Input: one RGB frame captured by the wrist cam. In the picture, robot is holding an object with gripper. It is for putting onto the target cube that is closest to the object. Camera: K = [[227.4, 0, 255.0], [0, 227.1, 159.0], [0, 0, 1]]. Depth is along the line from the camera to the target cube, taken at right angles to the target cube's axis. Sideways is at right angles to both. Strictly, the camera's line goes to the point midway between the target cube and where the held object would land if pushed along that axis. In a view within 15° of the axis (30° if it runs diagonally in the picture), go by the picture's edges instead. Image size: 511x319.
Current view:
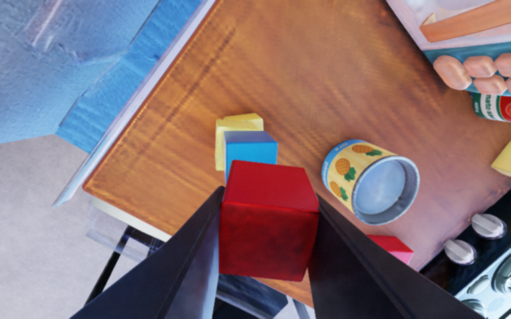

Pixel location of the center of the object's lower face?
x=263, y=193

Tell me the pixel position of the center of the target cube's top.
x=251, y=167

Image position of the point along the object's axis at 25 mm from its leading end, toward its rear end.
x=265, y=236

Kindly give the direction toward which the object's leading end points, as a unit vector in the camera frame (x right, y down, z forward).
[0.00, -0.42, 0.91]

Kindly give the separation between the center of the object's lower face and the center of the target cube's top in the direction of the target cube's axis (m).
0.0336 m

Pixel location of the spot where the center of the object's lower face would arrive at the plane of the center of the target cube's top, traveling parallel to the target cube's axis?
x=250, y=165

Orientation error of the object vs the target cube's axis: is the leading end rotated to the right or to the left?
Right

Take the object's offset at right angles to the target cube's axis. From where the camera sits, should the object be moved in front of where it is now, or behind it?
behind

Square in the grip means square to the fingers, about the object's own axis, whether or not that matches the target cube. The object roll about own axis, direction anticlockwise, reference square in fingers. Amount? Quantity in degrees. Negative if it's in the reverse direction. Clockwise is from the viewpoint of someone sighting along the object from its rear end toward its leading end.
-6

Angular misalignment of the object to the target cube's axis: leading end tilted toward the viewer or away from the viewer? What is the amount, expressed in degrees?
0 degrees

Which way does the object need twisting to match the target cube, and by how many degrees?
Counterclockwise, 6°

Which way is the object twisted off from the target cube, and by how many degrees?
Clockwise, 6°
